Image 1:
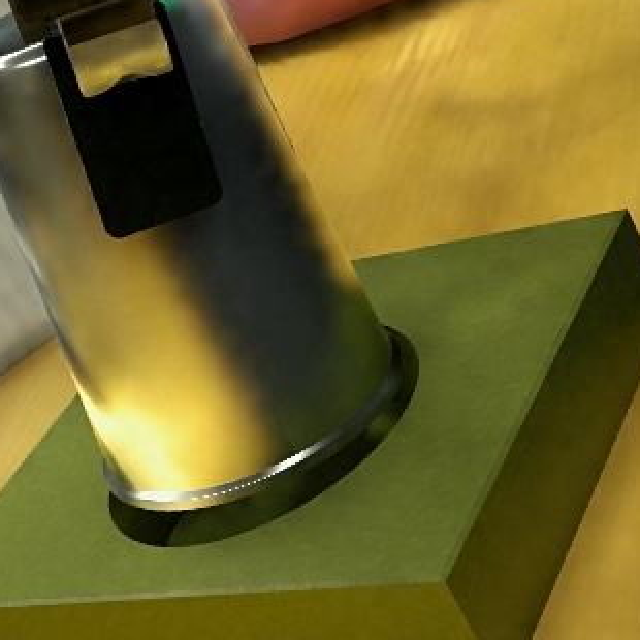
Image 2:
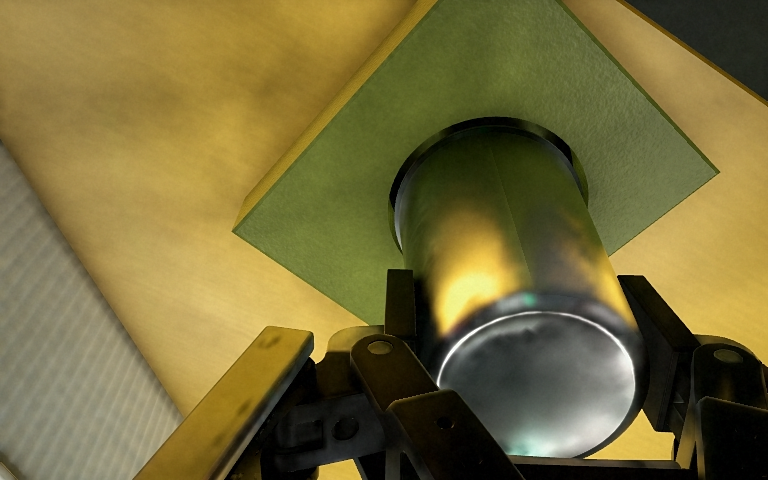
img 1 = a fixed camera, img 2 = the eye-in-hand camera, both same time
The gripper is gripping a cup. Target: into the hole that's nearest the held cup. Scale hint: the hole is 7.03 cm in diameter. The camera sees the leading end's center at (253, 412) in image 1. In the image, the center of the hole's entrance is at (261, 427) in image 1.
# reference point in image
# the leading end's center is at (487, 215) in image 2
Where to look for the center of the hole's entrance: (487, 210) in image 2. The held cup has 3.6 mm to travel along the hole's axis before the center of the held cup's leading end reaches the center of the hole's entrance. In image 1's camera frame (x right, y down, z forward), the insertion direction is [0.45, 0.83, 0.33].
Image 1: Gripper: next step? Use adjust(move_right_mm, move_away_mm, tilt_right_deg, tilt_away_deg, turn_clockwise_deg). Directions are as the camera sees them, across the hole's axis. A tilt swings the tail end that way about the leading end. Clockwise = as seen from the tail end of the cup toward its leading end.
adjust(-0.1, -0.3, -5, -1, 0)
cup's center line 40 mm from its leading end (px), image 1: (177, 242)
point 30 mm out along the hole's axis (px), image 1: (193, 309)
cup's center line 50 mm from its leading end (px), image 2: (508, 292)
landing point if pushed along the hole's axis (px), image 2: (486, 210)
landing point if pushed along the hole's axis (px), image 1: (261, 426)
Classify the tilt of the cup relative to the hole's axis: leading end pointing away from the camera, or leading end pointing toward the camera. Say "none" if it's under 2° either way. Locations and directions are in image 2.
away
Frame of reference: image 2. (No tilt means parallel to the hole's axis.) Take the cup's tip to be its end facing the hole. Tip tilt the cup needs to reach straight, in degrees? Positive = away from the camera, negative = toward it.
-5.5°
